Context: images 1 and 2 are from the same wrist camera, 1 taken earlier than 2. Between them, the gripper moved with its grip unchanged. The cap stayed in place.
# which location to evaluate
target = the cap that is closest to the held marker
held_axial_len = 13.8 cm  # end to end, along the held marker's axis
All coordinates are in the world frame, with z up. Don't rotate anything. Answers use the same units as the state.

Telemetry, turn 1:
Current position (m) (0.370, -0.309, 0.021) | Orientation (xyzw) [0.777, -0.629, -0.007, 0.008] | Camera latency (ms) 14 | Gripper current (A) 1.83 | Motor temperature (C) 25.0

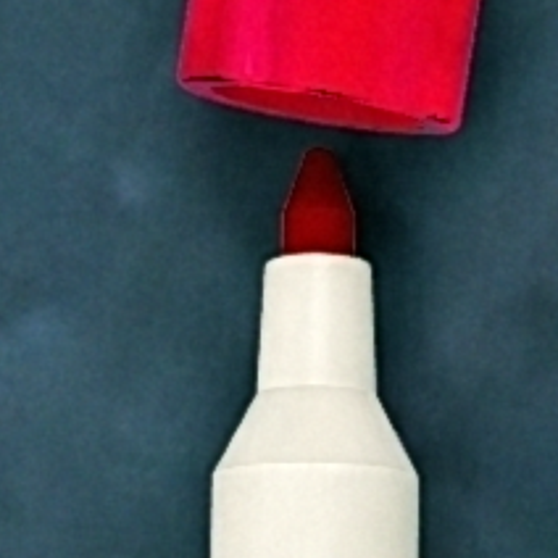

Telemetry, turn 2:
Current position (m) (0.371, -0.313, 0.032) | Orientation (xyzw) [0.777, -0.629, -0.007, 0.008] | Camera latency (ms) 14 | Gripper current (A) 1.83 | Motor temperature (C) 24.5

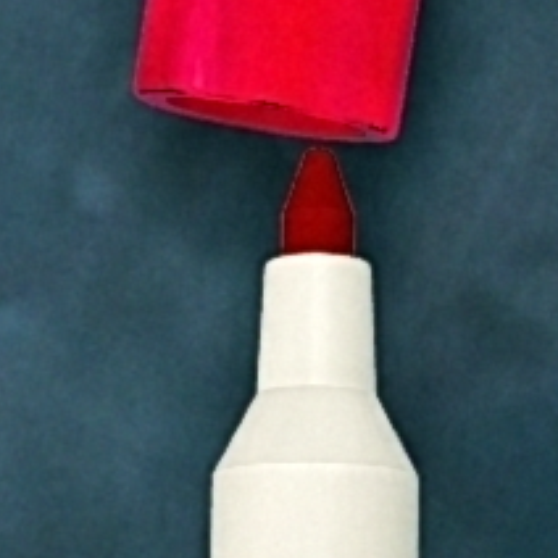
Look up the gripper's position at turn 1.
(0.370, -0.309, 0.021)
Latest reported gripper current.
1.83 A
